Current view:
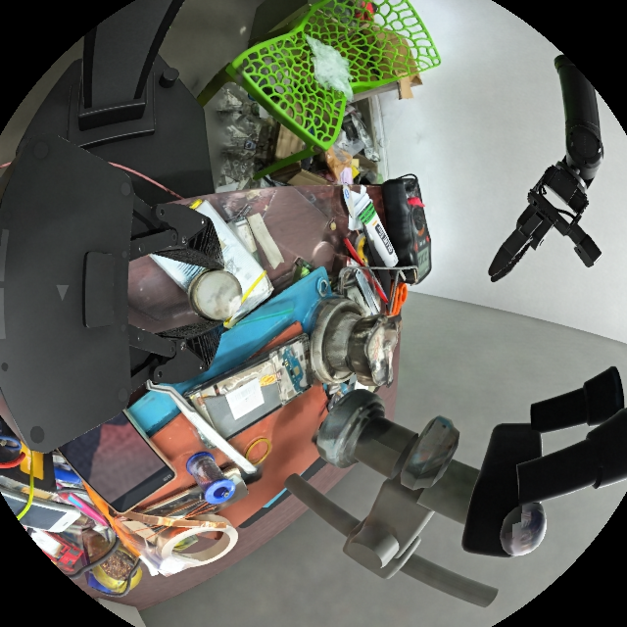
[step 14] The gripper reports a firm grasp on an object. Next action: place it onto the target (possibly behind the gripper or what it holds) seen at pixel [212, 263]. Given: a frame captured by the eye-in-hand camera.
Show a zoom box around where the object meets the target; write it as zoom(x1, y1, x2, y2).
zoom(50, 130, 320, 400)
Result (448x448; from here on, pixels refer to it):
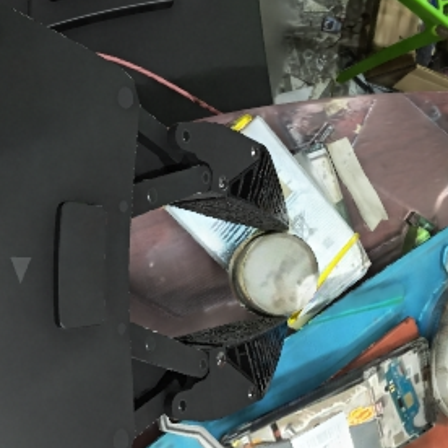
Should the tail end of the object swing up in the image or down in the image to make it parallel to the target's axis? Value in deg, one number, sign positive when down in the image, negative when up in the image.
7.5
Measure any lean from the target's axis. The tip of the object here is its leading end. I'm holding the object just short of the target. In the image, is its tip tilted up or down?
Down
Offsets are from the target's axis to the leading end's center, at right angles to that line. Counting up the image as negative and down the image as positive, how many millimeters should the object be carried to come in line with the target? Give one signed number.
-25.6 mm
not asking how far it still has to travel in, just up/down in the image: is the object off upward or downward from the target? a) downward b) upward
a
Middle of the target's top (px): [269, 221]
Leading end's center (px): [269, 274]
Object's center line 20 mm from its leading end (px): [281, 273]
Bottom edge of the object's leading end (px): [260, 315]
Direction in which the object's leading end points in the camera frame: [-0.64, -0.06, 0.77]
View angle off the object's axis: 16.5°
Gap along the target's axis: 12.2 mm
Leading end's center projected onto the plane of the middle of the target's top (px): [260, 270]
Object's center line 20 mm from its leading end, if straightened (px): [284, 280]
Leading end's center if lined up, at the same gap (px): [278, 222]
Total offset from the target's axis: 25.7 mm
